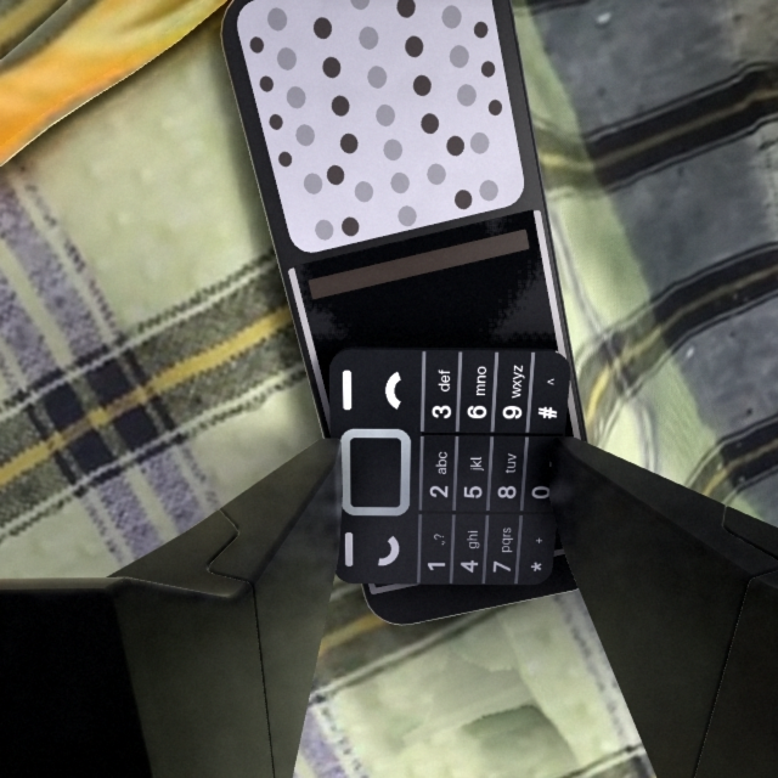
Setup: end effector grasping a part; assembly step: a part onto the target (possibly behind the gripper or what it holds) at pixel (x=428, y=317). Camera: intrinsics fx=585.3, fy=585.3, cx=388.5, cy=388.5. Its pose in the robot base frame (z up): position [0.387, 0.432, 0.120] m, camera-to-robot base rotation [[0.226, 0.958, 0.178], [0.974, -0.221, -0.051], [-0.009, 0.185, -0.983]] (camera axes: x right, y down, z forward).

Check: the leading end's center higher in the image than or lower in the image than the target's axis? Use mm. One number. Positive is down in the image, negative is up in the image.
28

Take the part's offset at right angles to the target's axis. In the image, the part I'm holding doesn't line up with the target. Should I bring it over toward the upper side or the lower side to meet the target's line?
upper

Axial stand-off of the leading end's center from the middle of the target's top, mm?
Unclear from nearly end-on: roughly 0 to 8 mm. A side view would help.

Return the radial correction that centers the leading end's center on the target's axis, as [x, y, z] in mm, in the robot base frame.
[-27.9, 3.1, 0.0]

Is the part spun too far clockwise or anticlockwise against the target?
clockwise

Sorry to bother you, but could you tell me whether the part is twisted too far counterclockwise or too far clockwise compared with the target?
Clockwise

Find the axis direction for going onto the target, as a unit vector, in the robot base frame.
[0.00, 0.00, -1.00]

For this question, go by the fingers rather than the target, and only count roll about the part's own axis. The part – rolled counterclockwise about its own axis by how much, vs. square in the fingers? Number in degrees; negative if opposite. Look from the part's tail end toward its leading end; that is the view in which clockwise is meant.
-1

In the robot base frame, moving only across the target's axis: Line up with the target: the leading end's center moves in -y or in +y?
+y

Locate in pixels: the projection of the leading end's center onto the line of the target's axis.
(429, 318)

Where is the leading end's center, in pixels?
(444, 468)

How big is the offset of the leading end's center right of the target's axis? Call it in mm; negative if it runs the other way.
3

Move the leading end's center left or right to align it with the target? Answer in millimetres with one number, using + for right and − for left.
-3

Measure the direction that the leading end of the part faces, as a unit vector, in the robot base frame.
[-0.08, 0.01, -1.00]

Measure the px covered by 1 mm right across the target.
5.5

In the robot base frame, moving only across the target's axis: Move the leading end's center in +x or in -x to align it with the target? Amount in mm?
-x, 28 mm

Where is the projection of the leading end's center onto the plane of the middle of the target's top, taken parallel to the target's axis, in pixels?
(443, 463)

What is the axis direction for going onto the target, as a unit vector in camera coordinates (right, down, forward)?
[0.01, -0.19, 0.98]
